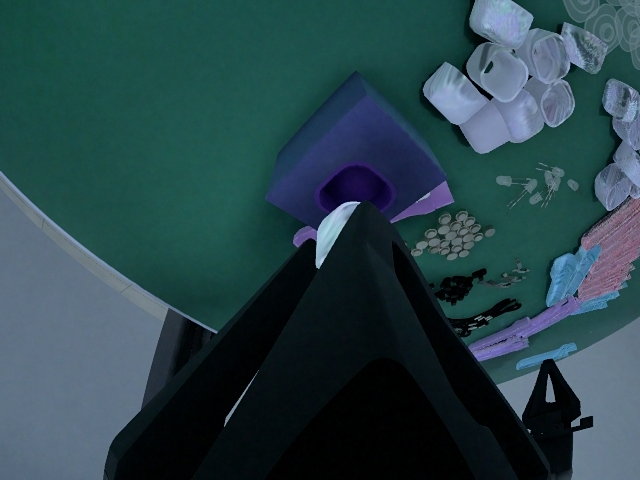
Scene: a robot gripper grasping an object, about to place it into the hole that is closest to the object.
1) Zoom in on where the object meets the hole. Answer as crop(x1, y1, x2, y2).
crop(260, 120, 400, 260)
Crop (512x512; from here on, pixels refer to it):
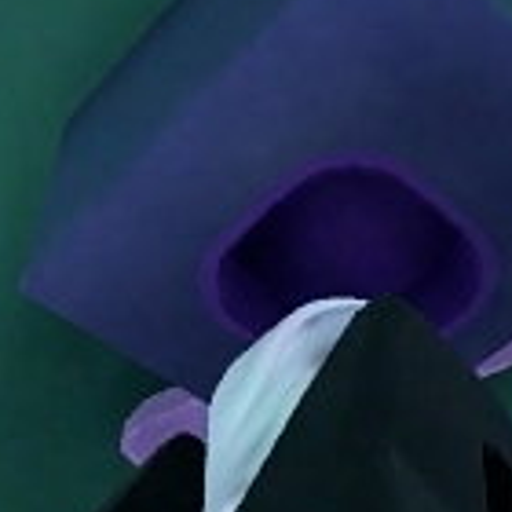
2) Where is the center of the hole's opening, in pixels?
(349, 280)
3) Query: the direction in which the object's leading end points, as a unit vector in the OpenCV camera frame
[0.01, -0.73, 0.68]
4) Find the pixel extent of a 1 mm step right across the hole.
10.3
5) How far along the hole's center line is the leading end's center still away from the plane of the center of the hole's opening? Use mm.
13 mm
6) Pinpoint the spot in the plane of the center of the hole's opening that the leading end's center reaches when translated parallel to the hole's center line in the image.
(327, 283)
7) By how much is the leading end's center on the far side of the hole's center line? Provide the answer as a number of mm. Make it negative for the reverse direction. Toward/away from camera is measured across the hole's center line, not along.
0
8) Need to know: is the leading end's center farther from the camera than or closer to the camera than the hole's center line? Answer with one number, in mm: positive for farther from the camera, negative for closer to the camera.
0
